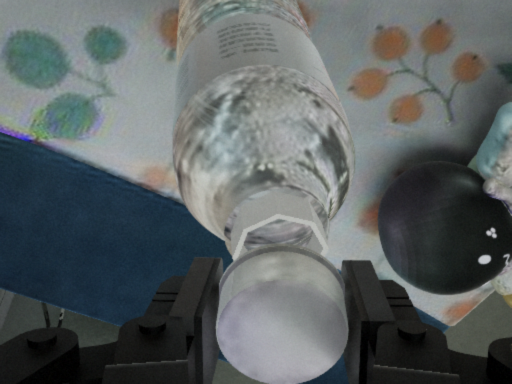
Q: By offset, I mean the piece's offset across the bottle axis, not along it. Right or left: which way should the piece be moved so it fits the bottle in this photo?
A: right

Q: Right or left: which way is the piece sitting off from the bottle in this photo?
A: left

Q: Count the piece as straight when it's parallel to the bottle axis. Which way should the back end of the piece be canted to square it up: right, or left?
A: It should be canted right.

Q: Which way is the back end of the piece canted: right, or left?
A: It's canted left.

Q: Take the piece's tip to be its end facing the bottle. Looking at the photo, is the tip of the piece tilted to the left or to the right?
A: To the right.

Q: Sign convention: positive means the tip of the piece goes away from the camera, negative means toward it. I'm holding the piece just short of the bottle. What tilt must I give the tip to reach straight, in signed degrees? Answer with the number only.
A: -10

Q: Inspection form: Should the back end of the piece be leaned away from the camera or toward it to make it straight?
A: The back end should be leaned 10° away from the camera.

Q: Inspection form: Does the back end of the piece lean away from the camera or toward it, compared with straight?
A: The back end leans 10° toward the camera.
